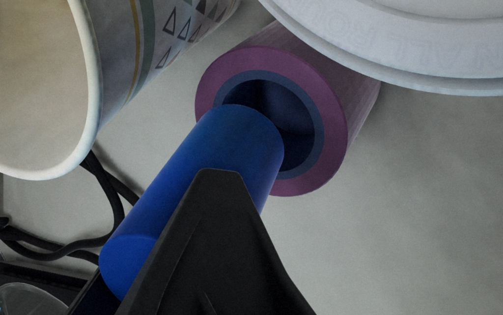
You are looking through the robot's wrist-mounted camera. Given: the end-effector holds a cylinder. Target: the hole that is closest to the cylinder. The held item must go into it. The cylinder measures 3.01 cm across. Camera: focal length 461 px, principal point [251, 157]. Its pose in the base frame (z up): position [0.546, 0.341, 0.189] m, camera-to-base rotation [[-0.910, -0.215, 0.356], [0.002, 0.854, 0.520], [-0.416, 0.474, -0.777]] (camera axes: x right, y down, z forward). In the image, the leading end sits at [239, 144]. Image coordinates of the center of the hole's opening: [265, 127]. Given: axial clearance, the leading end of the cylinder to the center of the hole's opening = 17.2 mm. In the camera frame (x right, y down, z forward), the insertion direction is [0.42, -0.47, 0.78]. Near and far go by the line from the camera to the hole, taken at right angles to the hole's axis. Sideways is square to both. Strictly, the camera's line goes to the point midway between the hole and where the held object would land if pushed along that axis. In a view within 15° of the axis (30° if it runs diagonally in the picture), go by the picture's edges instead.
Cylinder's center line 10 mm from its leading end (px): [229, 161]
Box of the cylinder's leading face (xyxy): [195, 103, 284, 181]
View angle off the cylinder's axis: 37.0°
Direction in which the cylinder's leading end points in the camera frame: [0.27, -0.55, 0.79]
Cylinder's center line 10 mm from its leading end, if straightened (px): [224, 159]
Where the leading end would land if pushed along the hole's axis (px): [260, 122]
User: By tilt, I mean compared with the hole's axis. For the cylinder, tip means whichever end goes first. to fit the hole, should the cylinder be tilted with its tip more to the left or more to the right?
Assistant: right
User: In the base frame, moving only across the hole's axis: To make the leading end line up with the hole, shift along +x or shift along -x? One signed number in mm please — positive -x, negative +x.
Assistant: 1.9
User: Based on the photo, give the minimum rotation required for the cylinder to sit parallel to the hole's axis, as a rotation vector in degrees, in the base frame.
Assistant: [3, 9, 0]
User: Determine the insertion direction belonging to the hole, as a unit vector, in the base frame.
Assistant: [0.00, 0.00, -1.00]
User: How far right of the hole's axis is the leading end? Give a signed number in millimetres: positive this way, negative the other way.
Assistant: -2.5
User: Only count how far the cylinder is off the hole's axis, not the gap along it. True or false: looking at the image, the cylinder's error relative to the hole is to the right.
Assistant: False
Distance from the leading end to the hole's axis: 2.5 mm
